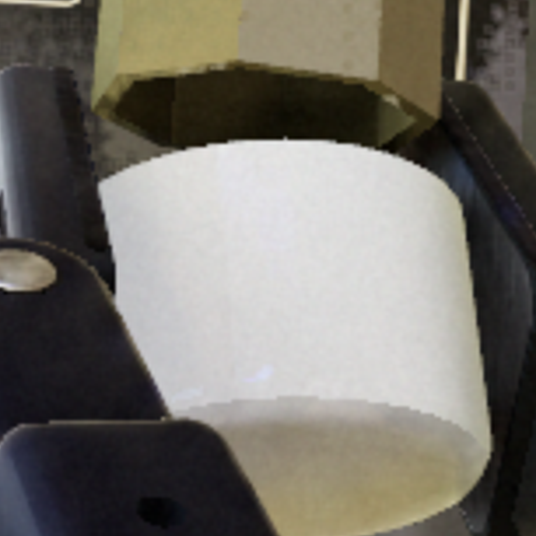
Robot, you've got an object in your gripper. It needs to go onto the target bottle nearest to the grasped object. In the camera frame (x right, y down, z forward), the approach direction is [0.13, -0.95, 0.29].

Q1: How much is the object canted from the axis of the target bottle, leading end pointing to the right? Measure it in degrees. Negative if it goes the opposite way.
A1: -8
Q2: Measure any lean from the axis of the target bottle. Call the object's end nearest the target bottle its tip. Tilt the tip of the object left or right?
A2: Right
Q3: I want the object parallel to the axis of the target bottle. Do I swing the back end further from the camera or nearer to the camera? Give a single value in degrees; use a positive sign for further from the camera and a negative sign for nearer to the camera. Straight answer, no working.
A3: 13
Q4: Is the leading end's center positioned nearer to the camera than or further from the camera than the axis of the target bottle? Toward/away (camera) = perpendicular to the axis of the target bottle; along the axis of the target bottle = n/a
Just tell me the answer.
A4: Further
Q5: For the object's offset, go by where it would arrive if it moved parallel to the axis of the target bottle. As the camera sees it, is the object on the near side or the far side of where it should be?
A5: the far side
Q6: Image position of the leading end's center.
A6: (256, 238)
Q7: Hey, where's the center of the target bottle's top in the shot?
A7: (260, 115)
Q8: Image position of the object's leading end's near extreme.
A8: (255, 140)
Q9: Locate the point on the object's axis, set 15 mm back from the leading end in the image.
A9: (272, 420)
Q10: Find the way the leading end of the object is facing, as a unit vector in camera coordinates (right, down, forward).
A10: [0.04, -0.85, 0.52]
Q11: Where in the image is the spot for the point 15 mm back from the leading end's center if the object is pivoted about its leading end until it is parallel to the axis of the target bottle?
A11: (243, 432)
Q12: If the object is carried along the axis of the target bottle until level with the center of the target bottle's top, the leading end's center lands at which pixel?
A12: (261, 150)
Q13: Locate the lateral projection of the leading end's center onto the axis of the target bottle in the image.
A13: (254, 208)
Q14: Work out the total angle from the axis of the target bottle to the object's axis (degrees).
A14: 15°
